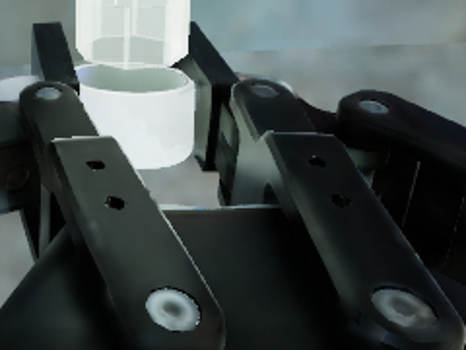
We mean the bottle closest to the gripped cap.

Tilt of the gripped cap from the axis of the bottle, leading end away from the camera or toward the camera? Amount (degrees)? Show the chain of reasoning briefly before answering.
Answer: Leading end at [128, 77]
10 mm back along its center line: [127, 118]
If it were straight, that would be at [127, 116]
The difference has a component of 2.1 px toward the camera
At about 1.79 px/mm, that's 2.1 / 1.79 = 1.2 mm
Its rear end leans asin(1.2 / 10) = 7° that way, so its leading end points away from the camera
Answer: away, 7°
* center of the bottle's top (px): [130, 50]
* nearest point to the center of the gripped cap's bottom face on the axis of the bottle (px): [129, 80]
